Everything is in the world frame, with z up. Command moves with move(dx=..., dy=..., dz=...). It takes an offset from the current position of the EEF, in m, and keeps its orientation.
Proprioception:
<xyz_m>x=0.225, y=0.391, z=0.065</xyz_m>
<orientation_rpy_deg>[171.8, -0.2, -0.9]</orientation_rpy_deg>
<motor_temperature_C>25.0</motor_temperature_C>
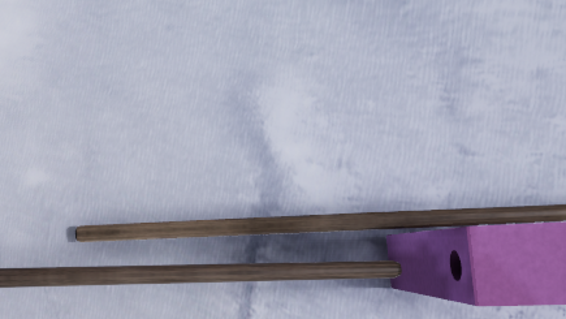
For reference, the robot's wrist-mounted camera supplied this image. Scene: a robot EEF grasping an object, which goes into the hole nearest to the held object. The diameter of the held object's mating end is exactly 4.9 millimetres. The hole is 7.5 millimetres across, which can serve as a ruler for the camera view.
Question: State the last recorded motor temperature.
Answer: 25.0 C
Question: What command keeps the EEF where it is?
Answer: move(dx=0.000, dy=0.000, dz=0.000)
